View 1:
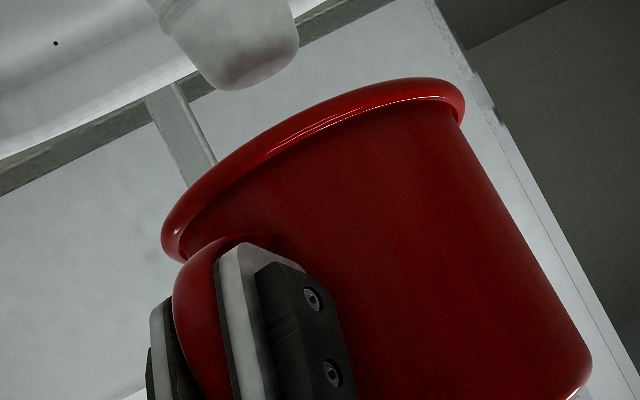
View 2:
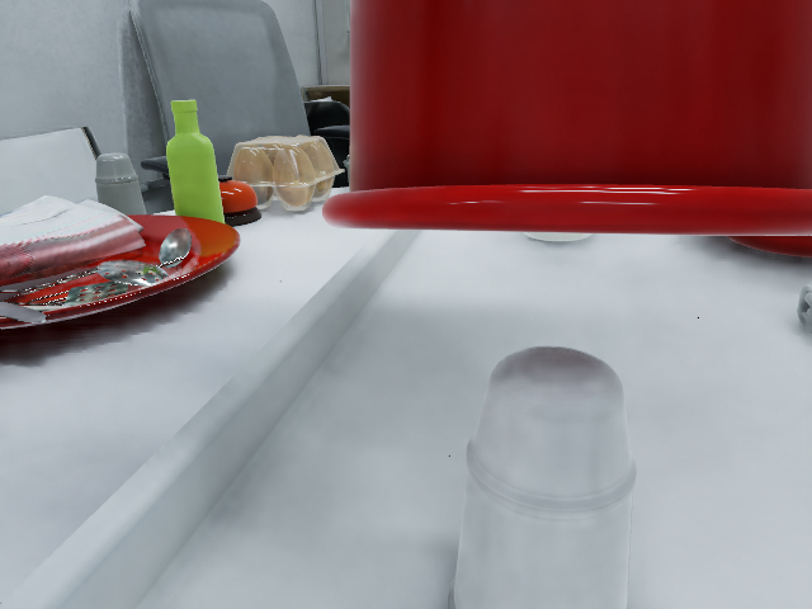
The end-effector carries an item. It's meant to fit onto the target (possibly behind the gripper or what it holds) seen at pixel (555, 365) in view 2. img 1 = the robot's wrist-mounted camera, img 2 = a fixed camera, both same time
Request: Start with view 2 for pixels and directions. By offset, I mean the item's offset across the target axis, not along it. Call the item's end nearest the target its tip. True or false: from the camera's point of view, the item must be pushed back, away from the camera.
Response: True

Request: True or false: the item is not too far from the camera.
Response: True

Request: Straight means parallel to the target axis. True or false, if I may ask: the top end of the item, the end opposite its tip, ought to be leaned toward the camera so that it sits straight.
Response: True

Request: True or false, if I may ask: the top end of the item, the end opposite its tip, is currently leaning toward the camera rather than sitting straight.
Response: False
